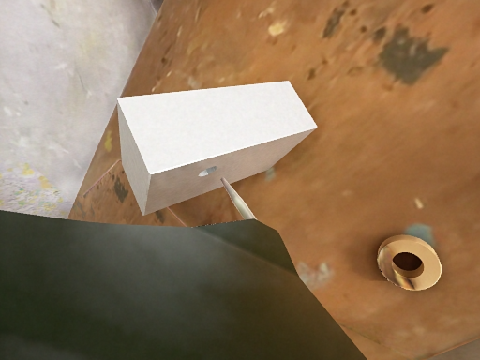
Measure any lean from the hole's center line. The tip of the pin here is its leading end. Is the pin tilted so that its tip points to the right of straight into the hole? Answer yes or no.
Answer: no
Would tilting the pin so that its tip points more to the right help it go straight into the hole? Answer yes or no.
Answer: yes
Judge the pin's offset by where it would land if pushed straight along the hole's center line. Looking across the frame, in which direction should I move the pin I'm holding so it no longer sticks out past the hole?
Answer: To the left.
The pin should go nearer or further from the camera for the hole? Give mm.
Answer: Nearer, 4.4 mm.
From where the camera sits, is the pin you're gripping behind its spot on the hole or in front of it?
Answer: Behind
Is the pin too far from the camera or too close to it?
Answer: Too far from the camera, by 4.4 mm.
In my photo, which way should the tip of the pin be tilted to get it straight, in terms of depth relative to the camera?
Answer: Toward the camera
